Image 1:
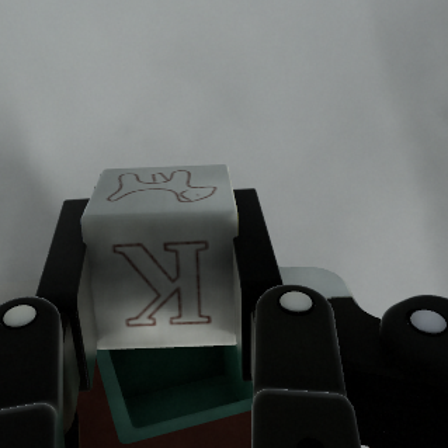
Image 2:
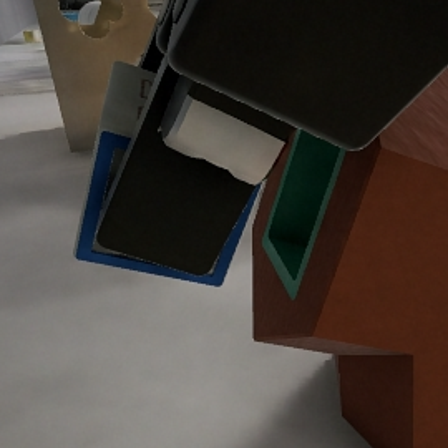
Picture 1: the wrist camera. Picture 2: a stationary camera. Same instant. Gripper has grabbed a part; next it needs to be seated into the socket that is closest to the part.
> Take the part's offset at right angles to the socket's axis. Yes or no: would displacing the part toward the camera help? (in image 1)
Yes
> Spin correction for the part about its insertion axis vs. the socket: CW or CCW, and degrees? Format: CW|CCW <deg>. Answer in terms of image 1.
CCW 18
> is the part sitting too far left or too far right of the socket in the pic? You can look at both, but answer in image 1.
too far left
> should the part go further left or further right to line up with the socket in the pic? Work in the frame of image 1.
further right
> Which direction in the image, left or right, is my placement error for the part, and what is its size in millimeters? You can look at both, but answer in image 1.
Left, 2.5 mm
